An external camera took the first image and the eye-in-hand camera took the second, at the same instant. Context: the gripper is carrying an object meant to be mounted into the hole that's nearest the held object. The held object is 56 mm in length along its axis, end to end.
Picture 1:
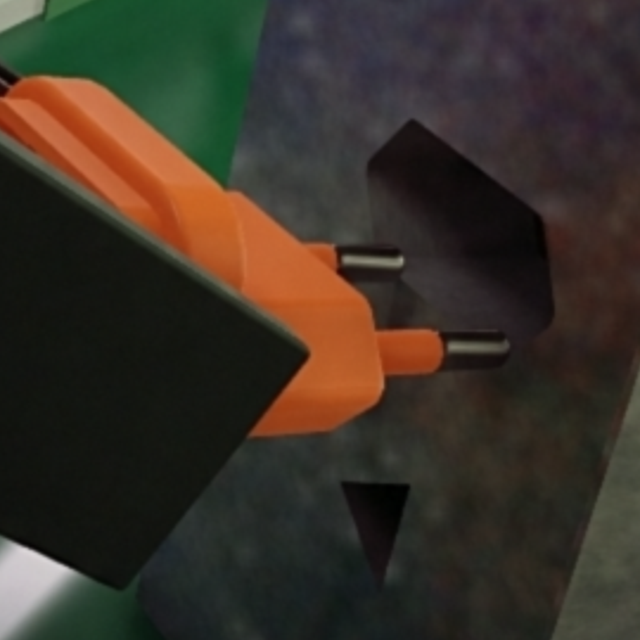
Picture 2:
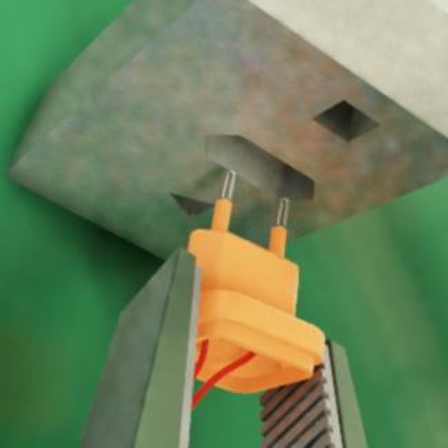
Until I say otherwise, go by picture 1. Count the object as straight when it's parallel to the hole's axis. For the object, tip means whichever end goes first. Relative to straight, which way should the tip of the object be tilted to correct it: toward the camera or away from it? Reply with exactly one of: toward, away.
toward

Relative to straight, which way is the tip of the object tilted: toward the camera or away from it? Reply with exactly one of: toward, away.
away

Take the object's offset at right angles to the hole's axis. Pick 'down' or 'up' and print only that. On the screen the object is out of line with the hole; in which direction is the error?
down
